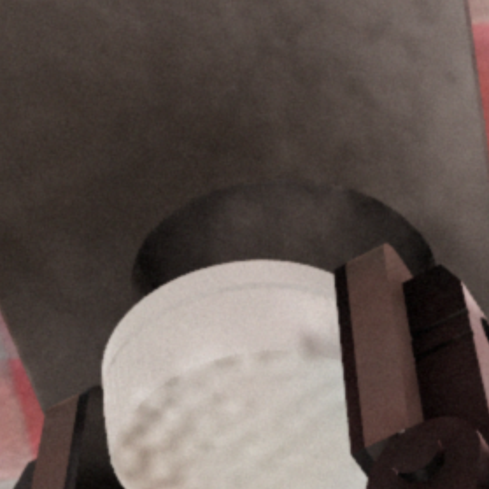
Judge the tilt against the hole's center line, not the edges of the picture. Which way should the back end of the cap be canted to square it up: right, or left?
It should be canted left.
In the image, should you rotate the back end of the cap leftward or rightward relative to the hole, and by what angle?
Leftward, 7°
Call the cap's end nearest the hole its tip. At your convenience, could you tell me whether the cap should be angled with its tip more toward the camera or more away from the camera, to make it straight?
Toward
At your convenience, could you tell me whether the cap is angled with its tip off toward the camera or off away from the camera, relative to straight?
Away
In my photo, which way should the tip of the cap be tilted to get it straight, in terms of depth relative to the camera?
Toward the camera
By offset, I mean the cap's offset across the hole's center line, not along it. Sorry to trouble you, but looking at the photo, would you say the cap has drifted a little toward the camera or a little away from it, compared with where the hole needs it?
toward
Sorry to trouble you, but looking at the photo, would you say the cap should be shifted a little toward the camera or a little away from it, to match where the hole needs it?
away
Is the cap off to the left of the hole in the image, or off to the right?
It's off to the left.
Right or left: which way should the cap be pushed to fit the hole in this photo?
It should be pushed to the right.
